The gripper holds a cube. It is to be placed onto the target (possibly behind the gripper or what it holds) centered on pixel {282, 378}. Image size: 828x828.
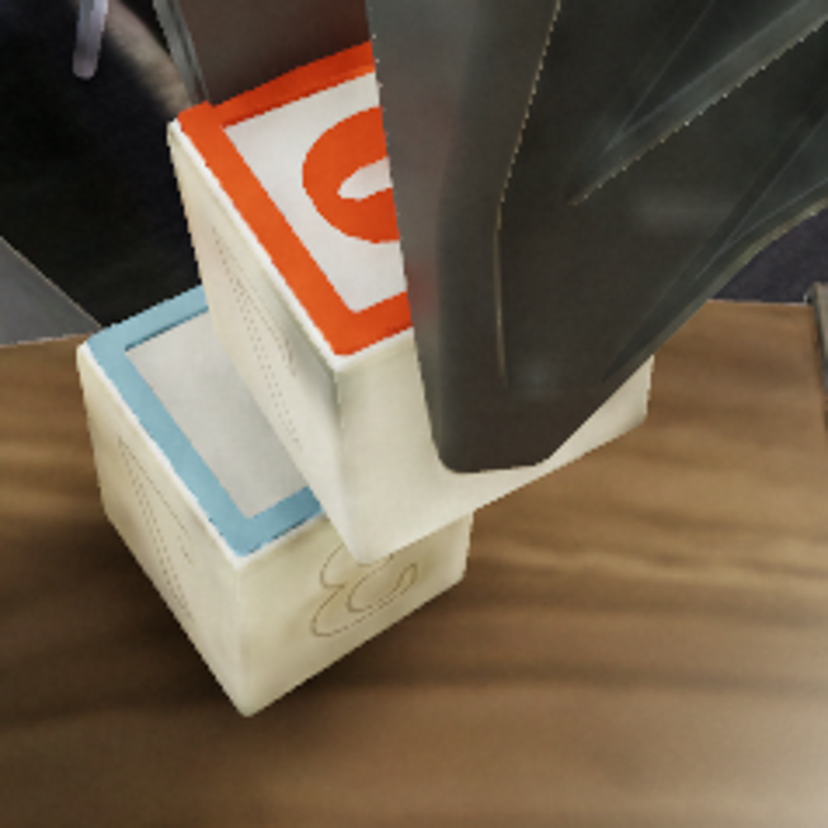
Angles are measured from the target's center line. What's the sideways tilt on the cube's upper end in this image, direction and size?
Left, 6°
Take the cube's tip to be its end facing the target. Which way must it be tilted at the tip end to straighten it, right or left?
left
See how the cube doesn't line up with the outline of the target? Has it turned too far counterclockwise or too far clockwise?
clockwise
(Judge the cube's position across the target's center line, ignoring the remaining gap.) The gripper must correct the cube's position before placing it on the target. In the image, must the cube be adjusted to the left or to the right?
To the left
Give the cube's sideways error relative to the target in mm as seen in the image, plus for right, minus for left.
+13.5 mm
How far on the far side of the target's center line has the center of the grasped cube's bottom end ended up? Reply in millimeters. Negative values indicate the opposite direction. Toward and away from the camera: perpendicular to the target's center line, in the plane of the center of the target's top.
-1.4
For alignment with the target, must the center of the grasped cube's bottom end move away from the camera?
yes
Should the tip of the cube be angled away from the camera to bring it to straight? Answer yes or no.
no
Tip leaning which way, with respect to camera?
Away from the camera.
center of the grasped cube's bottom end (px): (426, 379)
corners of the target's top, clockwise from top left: (74, 336), (318, 229), (487, 418), (237, 556)
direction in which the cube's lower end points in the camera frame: [-0.04, 0.64, 0.77]
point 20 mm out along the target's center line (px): (291, 233)
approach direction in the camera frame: [-0.15, 0.65, 0.74]
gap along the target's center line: 4.1 mm
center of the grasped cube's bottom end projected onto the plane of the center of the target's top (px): (422, 406)
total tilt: 6 deg
